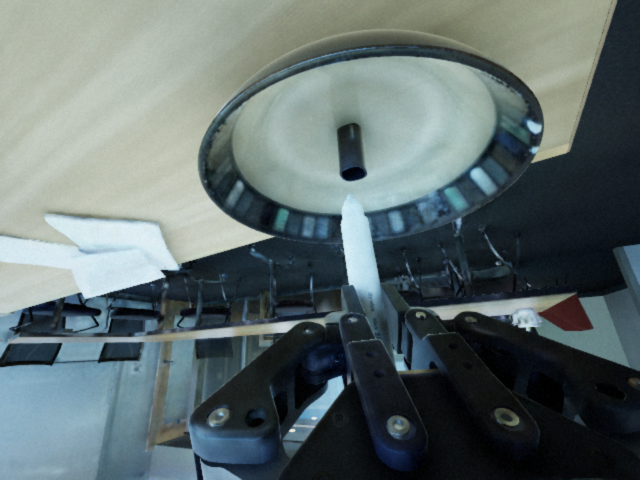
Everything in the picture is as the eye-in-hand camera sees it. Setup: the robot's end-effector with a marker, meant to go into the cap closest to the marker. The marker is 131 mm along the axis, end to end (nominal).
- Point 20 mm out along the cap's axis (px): (356, 200)
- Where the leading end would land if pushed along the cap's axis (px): (348, 185)
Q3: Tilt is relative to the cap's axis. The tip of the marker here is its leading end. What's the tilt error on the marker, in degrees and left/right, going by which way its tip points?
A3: 3.4° left
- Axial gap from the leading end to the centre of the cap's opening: 8.3 mm
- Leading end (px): (349, 195)
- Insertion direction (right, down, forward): [-0.04, -0.94, 0.35]
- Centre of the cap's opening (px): (353, 173)
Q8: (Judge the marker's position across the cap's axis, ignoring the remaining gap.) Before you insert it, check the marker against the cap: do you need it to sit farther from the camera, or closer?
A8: Closer
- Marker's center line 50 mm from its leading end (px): (359, 255)
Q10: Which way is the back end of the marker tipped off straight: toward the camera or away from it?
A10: The back end is tipped toward the camera.
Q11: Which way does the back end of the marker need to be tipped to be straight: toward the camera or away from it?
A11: The back end needs to be tipped away from the camera.
